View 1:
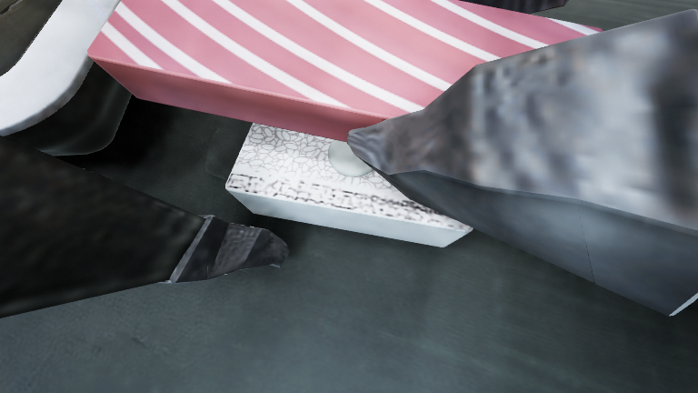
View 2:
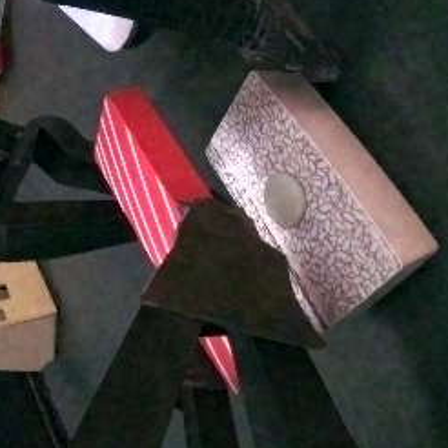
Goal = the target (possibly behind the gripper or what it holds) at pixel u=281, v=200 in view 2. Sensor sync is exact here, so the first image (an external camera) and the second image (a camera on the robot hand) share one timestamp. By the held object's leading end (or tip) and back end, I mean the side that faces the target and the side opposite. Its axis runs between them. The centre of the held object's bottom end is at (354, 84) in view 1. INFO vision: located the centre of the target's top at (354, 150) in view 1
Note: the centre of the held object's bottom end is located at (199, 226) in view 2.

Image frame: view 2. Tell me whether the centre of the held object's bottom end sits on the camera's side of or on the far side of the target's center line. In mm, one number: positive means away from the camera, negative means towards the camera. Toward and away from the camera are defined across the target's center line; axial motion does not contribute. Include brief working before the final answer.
View 2: leading end at (199, 226), target at (281, 200)
View 1: leading end at (354, 84), target at (354, 150)
Let g be the gap along the axis, d the offset away from view 2's camera, and s the offset downward in view 2
s ≈ 1.8 mm
In view 2 it looks 20.5 mm out along the axis: 0.71 g + 0.7 d - 0.01 s = 20.5
In view 1 it looks 12.4 mm out along the axis: 0.56 g - 0.64 d - 0.52 s = 12.4
Solving: g = 26.5 mm, d = 2.4 mm
Answer: 2.4
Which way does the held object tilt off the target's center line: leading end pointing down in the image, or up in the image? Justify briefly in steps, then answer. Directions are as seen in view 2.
Leading end at (199, 226)
10 mm back along its center line: (163, 239)
If it were straight, that would be at (163, 234)
The difference has a component of 5.2 px down in the image
At about 4.36 px/mm, that's 5.2 / 4.36 = 1.2 mm
Its back end leans asin(1.2 / 10) = 7° that way, so its leading end points up in the image
Answer: up
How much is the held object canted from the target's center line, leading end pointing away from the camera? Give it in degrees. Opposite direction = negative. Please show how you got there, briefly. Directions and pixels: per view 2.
Leading end at (199, 226)
10 mm back along its center line: (163, 239)
If it were straight, that would be at (163, 234)
The difference has a component of 1.6 px away from the camera
At about 2.13 px/mm, that's 1.6 / 2.13 = 0.8 mm
Its back end leans asin(0.8 / 10) = 5° that way, so its leading end points towards the camera
Answer: -5
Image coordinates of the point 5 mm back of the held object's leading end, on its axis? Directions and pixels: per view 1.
(356, 63)
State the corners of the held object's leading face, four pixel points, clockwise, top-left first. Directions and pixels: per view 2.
(138, 84), (313, 343), (264, 376), (122, 148)
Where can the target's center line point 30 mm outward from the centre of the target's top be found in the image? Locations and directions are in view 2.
(190, 220)
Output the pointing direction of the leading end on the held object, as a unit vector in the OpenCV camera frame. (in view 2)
[0.78, -0.32, 0.53]
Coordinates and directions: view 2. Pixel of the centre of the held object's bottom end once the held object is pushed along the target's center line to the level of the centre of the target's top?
(276, 208)
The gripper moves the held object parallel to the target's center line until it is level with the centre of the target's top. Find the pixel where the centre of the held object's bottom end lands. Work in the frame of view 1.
(354, 159)
